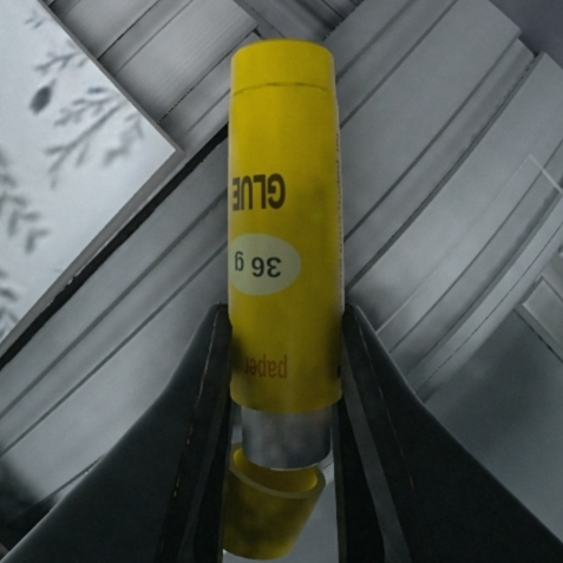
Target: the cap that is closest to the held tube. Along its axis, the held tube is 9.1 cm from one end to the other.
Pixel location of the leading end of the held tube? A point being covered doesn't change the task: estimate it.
(286, 452)
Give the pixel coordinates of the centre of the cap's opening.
(275, 467)
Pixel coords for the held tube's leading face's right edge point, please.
(330, 454)
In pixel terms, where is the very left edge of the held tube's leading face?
(243, 449)
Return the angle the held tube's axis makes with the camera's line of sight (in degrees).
63
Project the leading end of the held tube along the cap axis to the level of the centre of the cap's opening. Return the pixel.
(274, 478)
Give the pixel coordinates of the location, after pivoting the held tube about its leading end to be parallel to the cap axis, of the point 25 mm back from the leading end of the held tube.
(324, 358)
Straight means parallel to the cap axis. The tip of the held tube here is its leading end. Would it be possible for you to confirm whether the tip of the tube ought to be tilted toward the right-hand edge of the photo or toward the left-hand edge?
It ought to be tilted toward the left-hand edge.
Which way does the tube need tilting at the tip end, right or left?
Left
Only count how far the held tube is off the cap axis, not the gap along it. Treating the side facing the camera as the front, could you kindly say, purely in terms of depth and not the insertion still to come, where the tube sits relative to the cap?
In front of it
